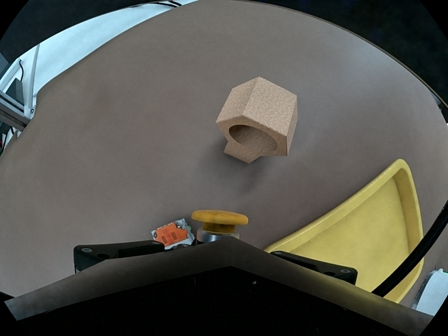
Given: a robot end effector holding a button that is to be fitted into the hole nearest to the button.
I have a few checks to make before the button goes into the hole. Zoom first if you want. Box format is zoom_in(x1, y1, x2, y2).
zoom_in(130, 70, 360, 300)
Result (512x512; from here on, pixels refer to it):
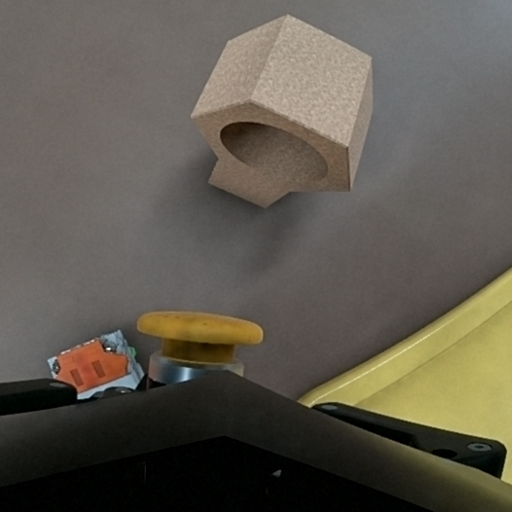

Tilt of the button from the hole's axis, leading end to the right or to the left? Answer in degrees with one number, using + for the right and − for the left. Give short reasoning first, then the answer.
Leading end at (201, 312)
10 mm back along its center line: (198, 344)
If it were straight, that would be at (189, 341)
The difference has a component of 9.2 px to the right
At about 3.19 px/mm, that's 9.2 / 3.19 = 2.9 mm
Its tail end leans asin(2.9 / 10) = 17° that way, so its leading end points to the left
Answer: -17

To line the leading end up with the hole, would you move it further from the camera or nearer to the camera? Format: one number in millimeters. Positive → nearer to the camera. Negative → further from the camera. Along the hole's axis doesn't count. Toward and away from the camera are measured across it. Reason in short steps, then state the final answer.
Leading end at (201, 312), hole at (273, 154)
Gap along the axis ≈ 64.6 mm
Pushed straight in, it lands at (272, 137)
Its miss has a component of 15.9 px nearer to the camera
Scale that way ≈ 1.16 px/mm
Offset = 15.9 / 1.16 = 13.7 mm
Answer: -13.7

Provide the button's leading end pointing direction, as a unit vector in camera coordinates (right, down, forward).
[0.09, -0.97, 0.22]
